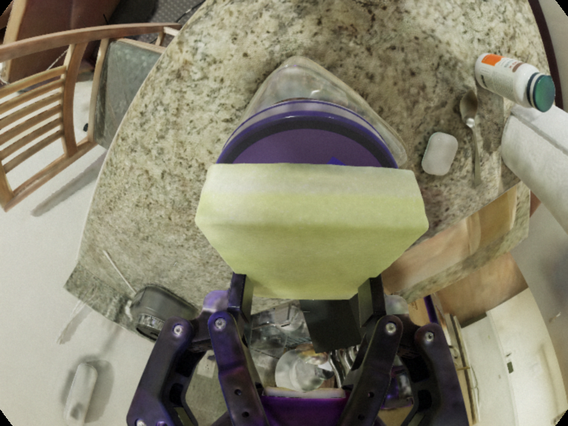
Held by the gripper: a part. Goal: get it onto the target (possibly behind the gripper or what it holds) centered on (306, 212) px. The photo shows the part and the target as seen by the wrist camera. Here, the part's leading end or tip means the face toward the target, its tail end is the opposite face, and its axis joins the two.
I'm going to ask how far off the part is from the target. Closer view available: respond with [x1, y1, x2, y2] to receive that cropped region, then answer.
[110, 0, 460, 350]
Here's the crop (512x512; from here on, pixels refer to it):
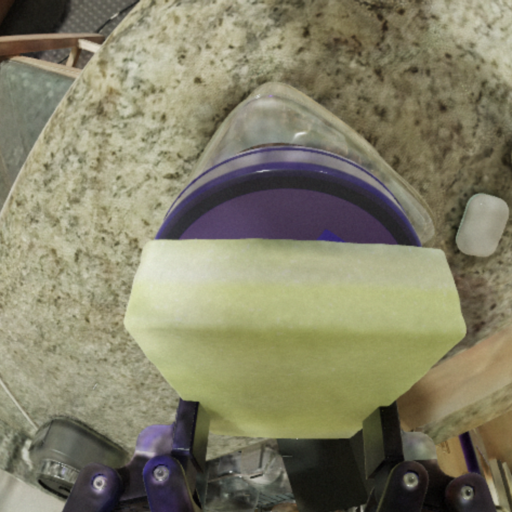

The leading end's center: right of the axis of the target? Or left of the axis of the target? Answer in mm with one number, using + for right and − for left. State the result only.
0.4

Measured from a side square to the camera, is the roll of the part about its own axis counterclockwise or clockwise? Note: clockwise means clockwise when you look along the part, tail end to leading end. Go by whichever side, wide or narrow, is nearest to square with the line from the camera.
clockwise

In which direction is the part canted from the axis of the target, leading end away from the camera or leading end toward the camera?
toward

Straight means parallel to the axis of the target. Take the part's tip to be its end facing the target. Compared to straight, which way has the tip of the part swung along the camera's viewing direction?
Toward the camera

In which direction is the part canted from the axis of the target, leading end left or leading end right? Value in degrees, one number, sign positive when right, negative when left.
1
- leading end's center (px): (288, 350)
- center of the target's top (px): (286, 310)
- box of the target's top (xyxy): [146, 169, 426, 395]
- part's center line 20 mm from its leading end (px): (287, 405)
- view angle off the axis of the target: 40°
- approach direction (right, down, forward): [0.07, -0.64, 0.76]
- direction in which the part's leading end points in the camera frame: [0.06, -0.86, 0.50]
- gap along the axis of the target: 19.9 mm
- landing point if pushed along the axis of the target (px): (287, 313)
